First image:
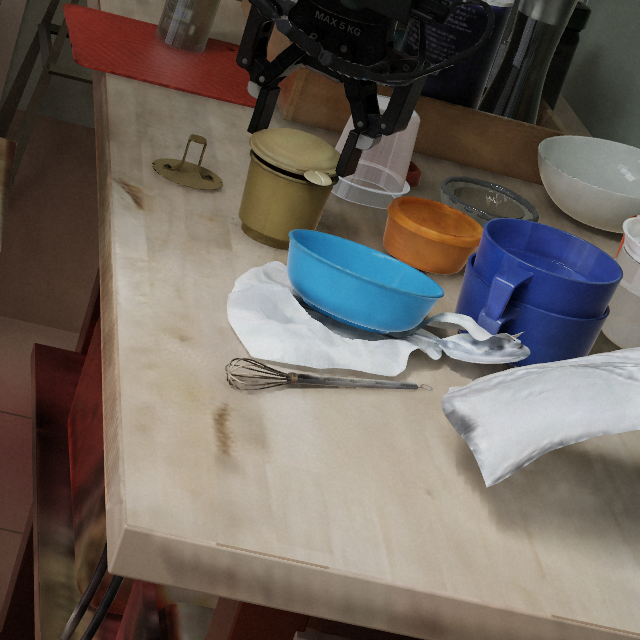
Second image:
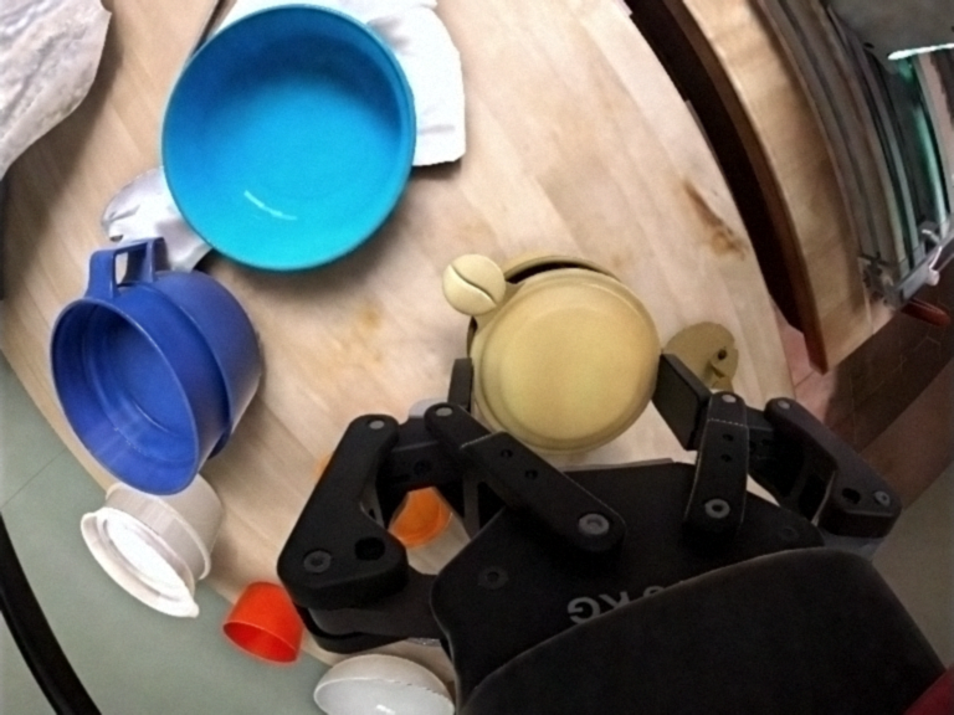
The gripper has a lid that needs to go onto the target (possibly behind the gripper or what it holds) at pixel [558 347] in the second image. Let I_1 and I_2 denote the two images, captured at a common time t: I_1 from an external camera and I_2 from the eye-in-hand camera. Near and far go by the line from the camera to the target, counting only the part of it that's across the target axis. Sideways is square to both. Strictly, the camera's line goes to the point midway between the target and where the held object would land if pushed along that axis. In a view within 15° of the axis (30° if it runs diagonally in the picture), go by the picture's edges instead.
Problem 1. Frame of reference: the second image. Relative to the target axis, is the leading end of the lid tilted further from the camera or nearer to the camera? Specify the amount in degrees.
Further, 5°
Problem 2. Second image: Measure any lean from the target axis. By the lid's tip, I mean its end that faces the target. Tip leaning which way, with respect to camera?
Away from the camera.
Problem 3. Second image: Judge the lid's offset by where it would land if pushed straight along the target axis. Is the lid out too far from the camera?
Yes
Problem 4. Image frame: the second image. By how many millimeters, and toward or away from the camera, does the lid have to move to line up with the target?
6.5 mm toward the camera.
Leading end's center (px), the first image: (297, 154)
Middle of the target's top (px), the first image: (294, 163)
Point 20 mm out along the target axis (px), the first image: (302, 139)
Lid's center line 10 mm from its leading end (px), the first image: (300, 142)
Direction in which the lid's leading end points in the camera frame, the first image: [-0.28, 0.86, 0.44]
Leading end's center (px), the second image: (567, 367)
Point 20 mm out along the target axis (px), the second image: (569, 369)
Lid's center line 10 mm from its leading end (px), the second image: (572, 377)
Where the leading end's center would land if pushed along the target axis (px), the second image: (564, 361)
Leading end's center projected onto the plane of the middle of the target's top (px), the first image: (295, 161)
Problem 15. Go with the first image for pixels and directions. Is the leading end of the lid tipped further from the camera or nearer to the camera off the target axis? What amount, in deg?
Further, 5°
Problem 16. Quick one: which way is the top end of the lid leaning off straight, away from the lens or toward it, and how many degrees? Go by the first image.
Toward the lens, 5°
